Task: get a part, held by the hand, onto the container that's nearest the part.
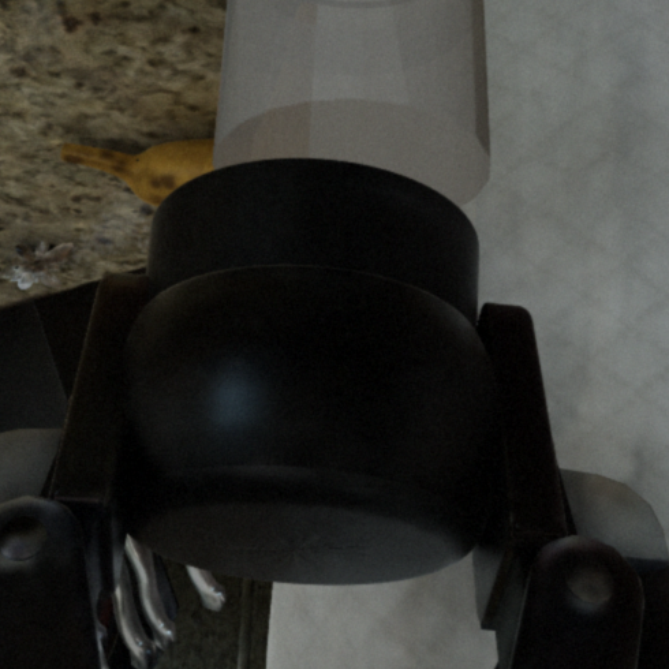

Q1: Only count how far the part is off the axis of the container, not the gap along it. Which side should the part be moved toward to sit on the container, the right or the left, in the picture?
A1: right

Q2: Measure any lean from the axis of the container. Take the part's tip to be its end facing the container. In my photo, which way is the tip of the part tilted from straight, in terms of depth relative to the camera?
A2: Away from the camera

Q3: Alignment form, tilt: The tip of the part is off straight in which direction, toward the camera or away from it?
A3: The tip is off straight by 4° away from the camera.

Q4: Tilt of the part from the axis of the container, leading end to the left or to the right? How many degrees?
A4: right, 1°

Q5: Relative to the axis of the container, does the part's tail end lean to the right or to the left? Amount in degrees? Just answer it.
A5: left, 1°
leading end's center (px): [313, 245]
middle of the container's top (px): [350, 171]
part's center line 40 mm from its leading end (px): [296, 523]
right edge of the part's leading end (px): [478, 254]
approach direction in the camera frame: [0.05, -0.87, 0.48]
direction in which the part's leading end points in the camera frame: [0.07, -0.84, 0.55]
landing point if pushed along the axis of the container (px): [316, 170]
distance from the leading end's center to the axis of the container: 5 mm
